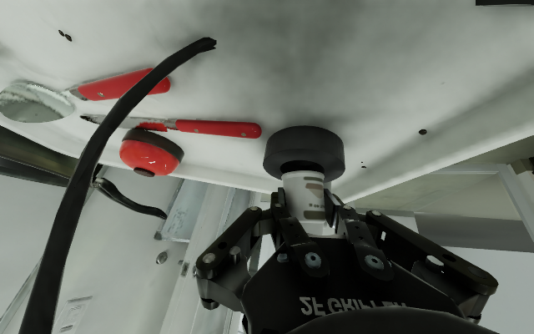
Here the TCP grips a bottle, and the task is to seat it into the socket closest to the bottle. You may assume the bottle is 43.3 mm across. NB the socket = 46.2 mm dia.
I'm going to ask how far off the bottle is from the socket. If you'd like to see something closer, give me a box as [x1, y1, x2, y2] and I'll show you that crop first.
[250, 140, 380, 270]
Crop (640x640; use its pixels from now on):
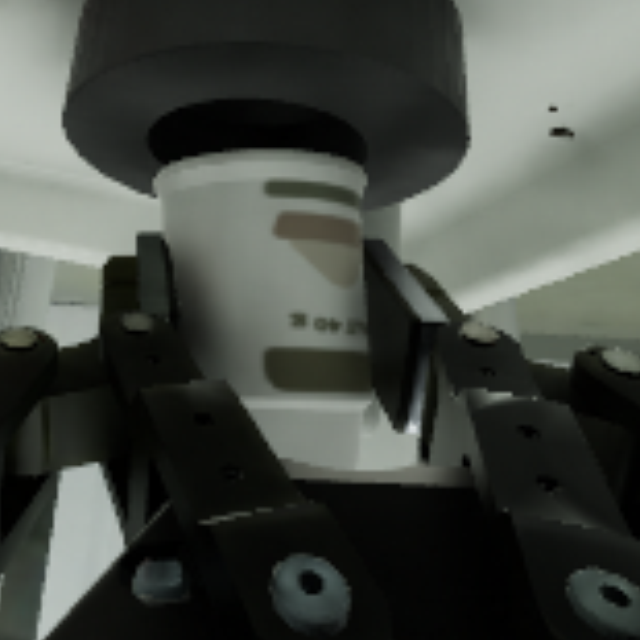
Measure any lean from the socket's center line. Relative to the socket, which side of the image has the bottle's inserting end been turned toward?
Left
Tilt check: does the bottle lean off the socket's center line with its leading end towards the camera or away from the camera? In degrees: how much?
9° towards
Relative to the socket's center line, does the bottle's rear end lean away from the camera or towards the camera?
away
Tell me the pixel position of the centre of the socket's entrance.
(253, 150)
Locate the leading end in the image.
(256, 177)
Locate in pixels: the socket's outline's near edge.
(256, 98)
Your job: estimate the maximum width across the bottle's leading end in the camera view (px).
211
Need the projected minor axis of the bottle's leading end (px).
52
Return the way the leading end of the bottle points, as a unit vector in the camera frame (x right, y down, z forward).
[0.03, -0.95, 0.30]
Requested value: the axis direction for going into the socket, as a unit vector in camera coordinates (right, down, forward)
[0.15, -0.89, 0.42]
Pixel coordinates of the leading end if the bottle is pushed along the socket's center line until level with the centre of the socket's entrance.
(258, 150)
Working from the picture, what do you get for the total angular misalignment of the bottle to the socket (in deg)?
10
